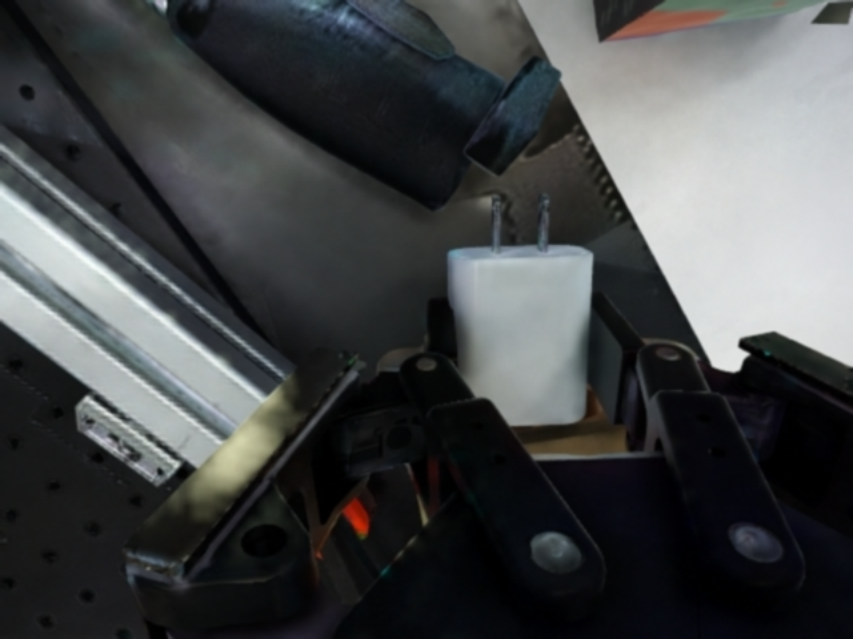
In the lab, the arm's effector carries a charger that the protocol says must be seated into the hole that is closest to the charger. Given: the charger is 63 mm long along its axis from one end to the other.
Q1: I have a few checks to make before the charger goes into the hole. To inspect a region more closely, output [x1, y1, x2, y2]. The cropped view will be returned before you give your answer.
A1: [270, 110, 710, 550]
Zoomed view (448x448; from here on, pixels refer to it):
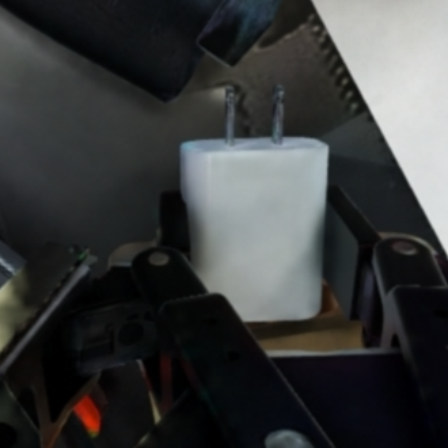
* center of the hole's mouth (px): [271, 303]
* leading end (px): [250, 305]
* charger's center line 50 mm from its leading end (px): [252, 133]
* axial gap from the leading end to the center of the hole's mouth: 4.7 mm

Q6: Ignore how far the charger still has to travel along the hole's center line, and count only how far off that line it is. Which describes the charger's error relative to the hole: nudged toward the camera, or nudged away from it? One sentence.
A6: It's nudged toward the camera.

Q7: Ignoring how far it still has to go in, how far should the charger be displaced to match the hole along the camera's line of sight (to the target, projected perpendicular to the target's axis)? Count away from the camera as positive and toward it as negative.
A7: +9.9 mm

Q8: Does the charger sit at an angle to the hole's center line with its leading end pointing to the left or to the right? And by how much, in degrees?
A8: left, 7.7°

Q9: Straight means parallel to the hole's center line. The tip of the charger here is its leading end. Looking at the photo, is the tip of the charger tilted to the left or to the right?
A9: To the left.

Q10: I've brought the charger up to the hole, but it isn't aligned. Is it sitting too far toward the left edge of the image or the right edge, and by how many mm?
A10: The left edge, 6.1 mm
